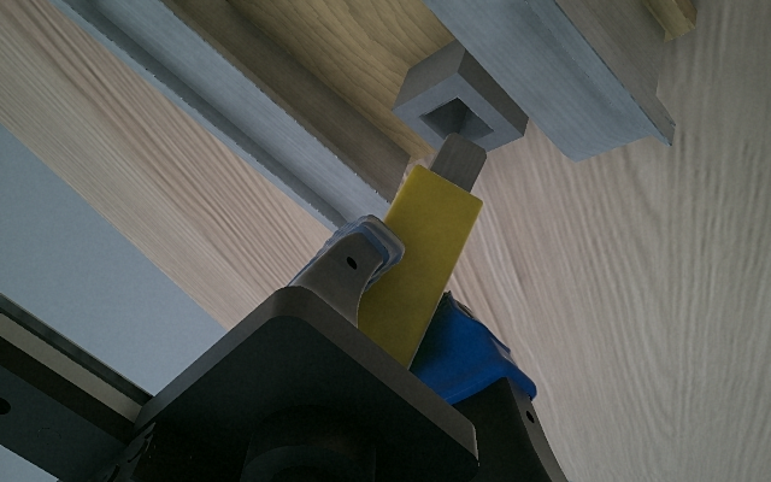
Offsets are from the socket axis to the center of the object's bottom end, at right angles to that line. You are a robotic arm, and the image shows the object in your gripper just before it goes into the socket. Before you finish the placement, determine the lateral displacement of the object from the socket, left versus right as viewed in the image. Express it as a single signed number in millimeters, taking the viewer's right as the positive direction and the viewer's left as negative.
+4 mm
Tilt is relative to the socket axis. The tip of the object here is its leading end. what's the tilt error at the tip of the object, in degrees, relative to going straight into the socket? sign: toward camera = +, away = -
-1.8°
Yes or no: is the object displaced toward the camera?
Yes
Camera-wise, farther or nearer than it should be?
Nearer
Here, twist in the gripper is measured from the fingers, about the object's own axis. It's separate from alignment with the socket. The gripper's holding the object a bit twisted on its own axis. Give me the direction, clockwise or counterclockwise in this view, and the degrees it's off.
Counterclockwise, 21.5°
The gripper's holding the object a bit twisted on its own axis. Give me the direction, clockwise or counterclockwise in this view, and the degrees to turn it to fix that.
Clockwise, 21.5°
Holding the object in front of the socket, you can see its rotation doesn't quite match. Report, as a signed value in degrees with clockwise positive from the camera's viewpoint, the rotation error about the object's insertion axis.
-23.9 degrees
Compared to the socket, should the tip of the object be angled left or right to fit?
Left.
